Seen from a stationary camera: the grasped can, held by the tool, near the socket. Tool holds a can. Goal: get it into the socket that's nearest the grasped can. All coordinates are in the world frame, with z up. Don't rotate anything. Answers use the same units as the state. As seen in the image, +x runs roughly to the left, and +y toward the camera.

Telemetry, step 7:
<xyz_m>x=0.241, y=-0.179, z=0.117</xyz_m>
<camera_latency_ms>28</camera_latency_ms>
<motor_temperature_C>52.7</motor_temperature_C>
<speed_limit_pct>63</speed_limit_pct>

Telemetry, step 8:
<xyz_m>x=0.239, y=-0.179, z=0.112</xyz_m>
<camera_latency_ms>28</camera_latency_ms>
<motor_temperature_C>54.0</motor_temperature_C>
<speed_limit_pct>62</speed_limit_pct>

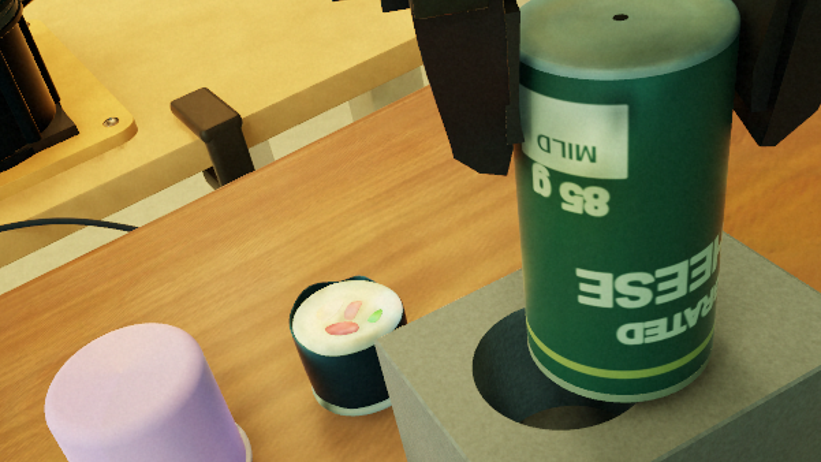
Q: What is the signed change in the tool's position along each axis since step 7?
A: x=-0.002, y=0.000, z=-0.005
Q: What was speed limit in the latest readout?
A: 62%
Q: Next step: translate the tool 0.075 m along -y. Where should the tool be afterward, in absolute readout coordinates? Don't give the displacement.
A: x=0.239, y=-0.254, z=0.112
